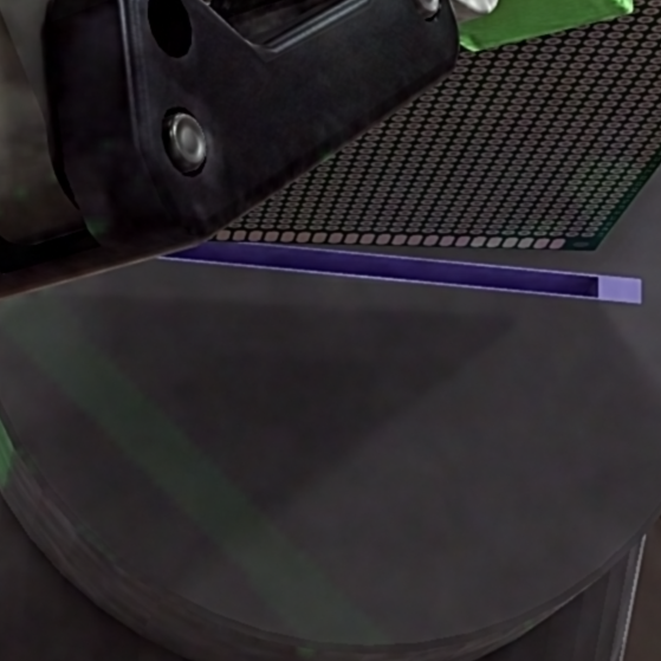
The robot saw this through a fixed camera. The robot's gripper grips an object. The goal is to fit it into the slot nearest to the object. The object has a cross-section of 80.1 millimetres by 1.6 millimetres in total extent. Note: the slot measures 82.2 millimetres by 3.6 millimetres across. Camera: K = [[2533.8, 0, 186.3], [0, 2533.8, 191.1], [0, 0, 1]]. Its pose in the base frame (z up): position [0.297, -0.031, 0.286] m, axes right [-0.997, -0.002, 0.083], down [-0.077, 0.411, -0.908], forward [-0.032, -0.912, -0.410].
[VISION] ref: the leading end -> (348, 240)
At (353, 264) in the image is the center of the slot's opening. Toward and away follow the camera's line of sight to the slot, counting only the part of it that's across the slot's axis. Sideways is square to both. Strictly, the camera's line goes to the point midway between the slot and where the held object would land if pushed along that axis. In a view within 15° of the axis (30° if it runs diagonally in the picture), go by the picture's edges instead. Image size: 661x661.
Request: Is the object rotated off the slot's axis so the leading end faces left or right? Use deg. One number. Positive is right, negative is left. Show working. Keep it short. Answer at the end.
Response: Leading end at (348, 240)
50 mm back along its center line: (403, 123)
If it were straight, that would be at (412, 122)
The difference has a component of 7.9 px left
At about 7.13 px/mm, that's 7.9 / 7.13 = 1.1 mm
Its rear end leans asin(1.1 / 50) = 1° that way, so its leading end points right
Answer: 1
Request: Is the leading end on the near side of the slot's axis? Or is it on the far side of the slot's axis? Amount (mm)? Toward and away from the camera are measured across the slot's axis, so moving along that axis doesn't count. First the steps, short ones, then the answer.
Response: Leading end at (348, 240), slot at (353, 264)
Gap along the axis ≈ 11.7 mm
Pushed straight in, it lands at (334, 264)
Its miss has a component of 9.4 px to the near side
Scale that way ≈ 5.68 px/mm
Offset = 9.4 / 5.68 = 1.7 mm
Answer: near side, 1.7 mm
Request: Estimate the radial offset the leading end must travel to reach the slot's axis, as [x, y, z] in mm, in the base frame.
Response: [-3.1, -0.4, 0.1]
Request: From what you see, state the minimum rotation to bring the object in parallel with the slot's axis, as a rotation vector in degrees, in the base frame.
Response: [0, -1, 1]
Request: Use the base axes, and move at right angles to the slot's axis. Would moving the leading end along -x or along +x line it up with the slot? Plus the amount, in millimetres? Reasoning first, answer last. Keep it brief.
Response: Move right ≈ 2.6 mm, along [-0.90, 0.26, -0.34]
Move to the far side ≈ 1.6 mm, along [-0.42, -0.66, 0.62]
x: 2.6 × -0.9 + 1.6 × -0.42 = -3.0 mm
Answer: -x, 3.0 mm
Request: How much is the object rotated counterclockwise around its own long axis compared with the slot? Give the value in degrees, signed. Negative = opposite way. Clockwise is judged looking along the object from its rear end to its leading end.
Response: 4
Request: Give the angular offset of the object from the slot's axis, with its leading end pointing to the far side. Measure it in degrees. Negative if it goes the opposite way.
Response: 1
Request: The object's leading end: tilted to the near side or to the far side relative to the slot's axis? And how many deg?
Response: far side, 1°
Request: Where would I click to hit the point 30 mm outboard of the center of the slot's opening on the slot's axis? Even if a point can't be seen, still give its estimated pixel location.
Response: (389, 200)
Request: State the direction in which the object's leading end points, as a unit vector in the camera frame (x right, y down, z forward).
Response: [-0.10, 0.35, 0.93]
